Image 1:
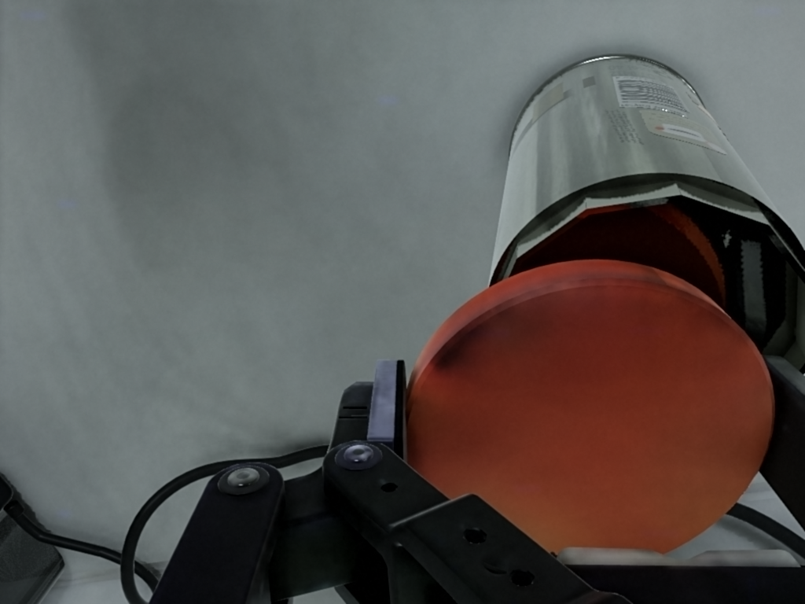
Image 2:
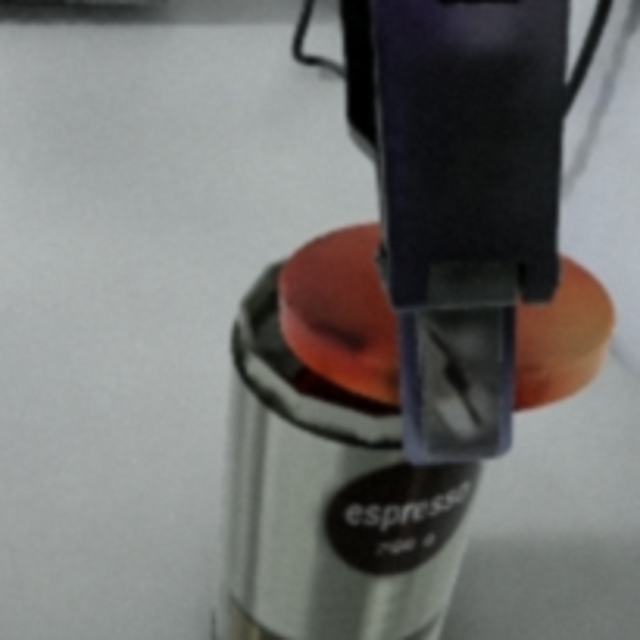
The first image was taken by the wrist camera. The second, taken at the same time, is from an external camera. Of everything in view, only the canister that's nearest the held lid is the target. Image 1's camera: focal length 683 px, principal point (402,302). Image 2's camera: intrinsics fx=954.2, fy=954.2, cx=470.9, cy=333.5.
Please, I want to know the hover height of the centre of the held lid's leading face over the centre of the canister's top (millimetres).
12.2 mm

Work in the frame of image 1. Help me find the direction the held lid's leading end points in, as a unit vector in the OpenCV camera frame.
[0.01, -0.46, 0.89]

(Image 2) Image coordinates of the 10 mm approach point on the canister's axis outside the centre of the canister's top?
(387,289)

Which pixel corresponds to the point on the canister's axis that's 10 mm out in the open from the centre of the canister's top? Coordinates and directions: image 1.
(651,368)

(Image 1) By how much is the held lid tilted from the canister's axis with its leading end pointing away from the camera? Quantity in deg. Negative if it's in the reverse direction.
1

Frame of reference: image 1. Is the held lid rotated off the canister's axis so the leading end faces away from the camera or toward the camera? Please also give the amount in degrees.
Away, 1 deg

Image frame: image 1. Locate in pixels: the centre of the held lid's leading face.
(574,416)

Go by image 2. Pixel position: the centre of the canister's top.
(381,320)

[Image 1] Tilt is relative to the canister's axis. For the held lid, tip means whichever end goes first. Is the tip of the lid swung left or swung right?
It's swung left.

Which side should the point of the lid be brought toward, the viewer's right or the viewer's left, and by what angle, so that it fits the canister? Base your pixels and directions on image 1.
The viewer's right, 11°

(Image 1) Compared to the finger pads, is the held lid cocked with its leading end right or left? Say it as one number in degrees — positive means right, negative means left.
0

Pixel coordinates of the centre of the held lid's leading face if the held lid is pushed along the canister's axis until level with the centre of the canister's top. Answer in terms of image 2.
(436,363)

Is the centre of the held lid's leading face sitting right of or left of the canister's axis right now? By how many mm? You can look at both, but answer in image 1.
Left, 16.8 mm

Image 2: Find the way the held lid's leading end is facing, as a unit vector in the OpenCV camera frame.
[-0.12, 0.87, 0.47]

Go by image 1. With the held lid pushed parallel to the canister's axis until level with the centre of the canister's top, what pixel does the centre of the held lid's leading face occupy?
(573,383)

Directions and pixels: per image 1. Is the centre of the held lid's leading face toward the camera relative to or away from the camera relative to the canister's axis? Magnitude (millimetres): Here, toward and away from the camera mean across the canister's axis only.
Away, 9.7 mm

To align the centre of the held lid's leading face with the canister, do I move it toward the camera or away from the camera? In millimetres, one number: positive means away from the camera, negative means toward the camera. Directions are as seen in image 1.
-9.7

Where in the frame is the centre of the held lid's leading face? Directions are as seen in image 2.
(445,324)

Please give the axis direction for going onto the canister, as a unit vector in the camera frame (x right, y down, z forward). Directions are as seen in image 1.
[0.19, -0.50, 0.84]

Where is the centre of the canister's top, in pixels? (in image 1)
(645,342)

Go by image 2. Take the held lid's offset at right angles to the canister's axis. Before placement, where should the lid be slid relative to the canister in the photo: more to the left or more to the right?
It should be slid more to the left.

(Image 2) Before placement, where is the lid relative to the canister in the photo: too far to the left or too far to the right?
It's too far to the right.
